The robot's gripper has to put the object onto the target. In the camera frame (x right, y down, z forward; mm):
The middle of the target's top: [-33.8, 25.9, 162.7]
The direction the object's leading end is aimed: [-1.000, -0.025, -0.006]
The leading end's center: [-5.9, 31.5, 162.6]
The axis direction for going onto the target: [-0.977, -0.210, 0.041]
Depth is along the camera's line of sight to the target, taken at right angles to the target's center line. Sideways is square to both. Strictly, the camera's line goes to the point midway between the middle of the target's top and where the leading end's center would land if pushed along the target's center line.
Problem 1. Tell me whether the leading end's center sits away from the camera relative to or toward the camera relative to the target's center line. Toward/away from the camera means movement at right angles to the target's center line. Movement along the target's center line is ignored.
away
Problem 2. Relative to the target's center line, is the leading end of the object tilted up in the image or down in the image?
down
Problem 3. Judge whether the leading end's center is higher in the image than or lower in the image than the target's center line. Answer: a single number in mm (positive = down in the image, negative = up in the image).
-0.6
